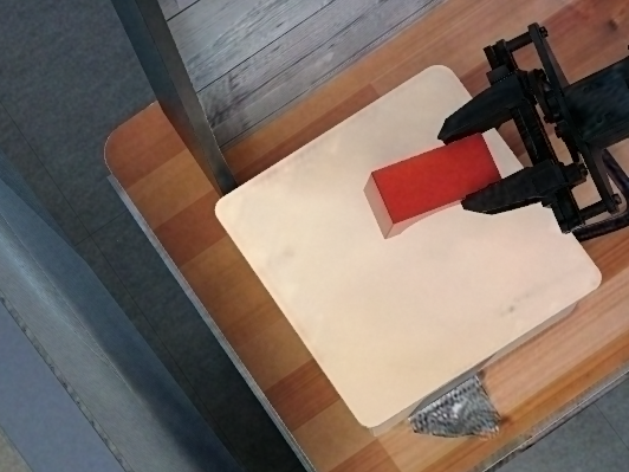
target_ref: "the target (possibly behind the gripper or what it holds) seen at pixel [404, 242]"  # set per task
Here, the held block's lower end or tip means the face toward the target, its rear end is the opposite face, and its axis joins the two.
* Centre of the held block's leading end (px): (426, 195)
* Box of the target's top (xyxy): [208, 53, 607, 440]
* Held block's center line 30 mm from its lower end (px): (438, 176)
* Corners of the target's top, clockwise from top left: (208, 205), (448, 53), (607, 281), (359, 440)
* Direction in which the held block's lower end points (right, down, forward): [-0.08, 0.24, 0.97]
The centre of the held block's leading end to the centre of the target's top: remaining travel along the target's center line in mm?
Unclear when looking along the axis: roughly 0 to 82 mm. A look from the side would settle it.
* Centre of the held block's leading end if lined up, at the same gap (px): (404, 224)
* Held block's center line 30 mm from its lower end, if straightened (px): (427, 180)
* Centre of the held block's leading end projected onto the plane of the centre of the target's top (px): (426, 215)
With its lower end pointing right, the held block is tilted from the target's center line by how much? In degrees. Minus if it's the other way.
-10
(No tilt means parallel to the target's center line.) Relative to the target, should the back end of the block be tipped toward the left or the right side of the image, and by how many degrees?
Toward the left side, 10 degrees
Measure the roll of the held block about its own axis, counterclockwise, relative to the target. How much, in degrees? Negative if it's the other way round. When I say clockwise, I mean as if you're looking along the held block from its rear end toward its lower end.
-10
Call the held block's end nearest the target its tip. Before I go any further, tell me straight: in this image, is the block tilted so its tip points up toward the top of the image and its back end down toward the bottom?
No
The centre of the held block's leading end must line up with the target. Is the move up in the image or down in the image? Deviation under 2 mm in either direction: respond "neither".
Down
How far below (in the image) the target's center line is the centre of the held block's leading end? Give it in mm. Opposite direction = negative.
-14.9
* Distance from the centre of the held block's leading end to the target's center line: 19.0 mm
